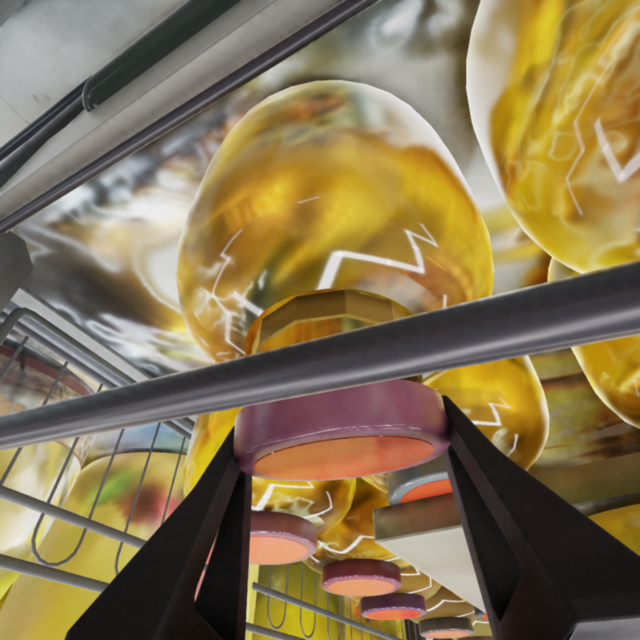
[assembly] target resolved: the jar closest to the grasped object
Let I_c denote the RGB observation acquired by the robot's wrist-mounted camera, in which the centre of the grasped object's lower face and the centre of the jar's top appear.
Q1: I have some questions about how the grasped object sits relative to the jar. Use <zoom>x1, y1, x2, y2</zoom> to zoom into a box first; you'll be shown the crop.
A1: <zoom>150, 280, 510, 640</zoom>
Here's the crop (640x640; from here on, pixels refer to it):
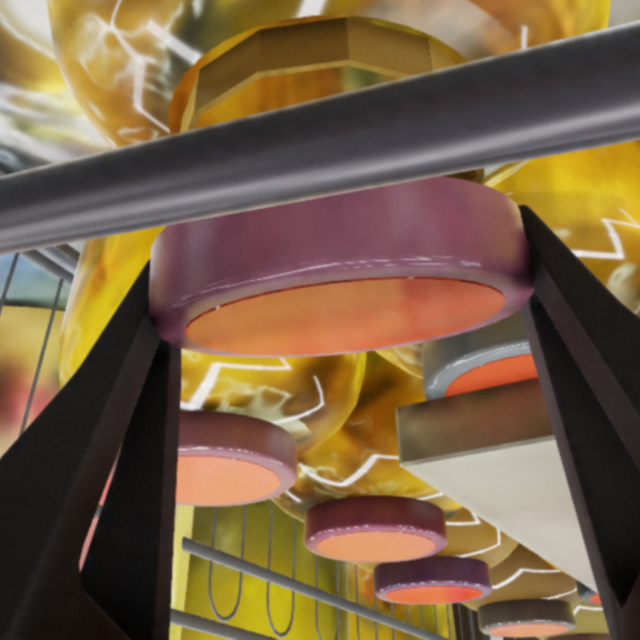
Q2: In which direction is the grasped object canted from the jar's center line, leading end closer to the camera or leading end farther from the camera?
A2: closer
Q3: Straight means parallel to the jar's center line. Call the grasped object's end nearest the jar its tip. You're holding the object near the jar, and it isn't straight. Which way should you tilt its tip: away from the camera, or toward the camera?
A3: away
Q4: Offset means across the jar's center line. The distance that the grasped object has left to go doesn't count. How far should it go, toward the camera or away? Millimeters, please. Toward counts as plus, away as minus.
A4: +9 mm
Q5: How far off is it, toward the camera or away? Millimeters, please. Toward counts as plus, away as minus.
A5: -9 mm
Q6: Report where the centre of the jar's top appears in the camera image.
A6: [332, 169]
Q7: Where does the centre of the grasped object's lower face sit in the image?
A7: [336, 245]
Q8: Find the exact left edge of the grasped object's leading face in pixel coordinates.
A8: [155, 263]
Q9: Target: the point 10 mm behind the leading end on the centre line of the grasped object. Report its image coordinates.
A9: [342, 296]
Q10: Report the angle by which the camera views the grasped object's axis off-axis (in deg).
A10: 73
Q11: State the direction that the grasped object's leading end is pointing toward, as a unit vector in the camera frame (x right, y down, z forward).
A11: [-0.09, -0.86, 0.51]
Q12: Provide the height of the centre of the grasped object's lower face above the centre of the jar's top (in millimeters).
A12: 12
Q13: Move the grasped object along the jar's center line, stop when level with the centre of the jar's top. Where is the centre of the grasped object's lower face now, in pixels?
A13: [335, 194]
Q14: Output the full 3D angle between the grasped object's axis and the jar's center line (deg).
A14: 15
